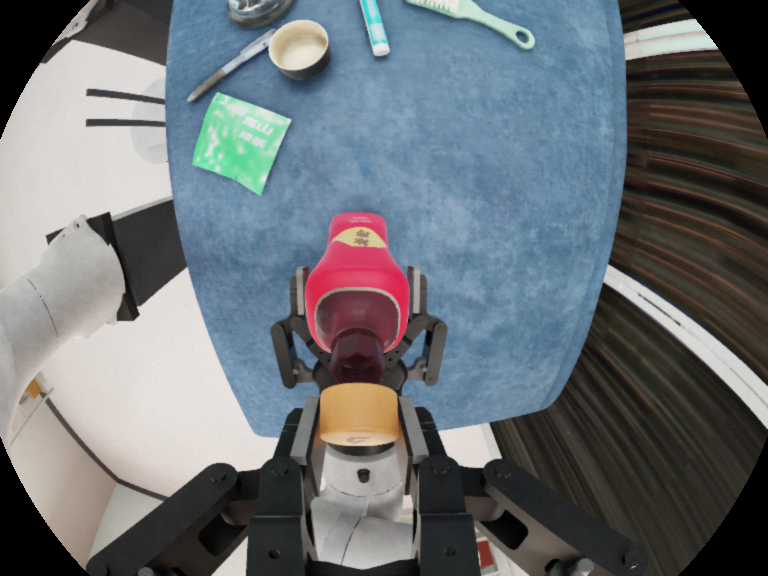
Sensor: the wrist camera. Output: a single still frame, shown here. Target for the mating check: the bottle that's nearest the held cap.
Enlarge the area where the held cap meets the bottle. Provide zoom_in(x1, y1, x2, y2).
zoom_in(290, 320, 430, 460)
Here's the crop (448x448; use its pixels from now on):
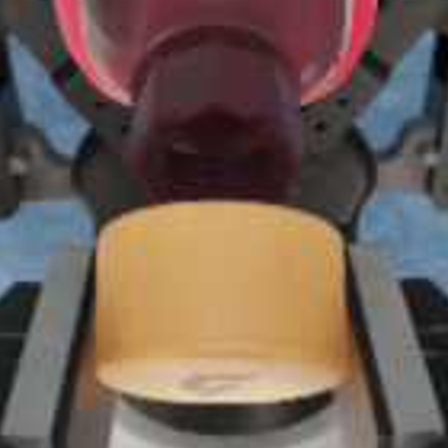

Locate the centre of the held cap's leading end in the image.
(220, 246)

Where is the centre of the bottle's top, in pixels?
(217, 169)

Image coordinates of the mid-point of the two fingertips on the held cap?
(222, 330)

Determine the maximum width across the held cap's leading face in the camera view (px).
244

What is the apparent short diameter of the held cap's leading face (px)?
84

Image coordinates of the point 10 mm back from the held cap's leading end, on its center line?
(220, 321)

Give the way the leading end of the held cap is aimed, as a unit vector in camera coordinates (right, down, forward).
[-0.04, -0.74, 0.67]

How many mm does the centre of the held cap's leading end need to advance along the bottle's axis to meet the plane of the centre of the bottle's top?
17 mm

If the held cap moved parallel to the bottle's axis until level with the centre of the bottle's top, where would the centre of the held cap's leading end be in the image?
(218, 156)

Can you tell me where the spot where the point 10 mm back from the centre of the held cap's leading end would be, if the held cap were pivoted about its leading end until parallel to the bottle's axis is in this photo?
(221, 307)

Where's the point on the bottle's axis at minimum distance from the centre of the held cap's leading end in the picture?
(218, 258)

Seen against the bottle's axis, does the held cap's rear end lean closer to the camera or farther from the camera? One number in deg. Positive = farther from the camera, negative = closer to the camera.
21.8

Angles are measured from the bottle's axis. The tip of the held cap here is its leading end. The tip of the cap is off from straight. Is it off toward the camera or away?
toward

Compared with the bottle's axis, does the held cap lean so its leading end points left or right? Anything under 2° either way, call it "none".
none

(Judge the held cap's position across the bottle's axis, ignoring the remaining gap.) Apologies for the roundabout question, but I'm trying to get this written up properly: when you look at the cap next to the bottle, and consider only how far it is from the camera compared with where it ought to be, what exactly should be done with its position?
Move it farther from the camera
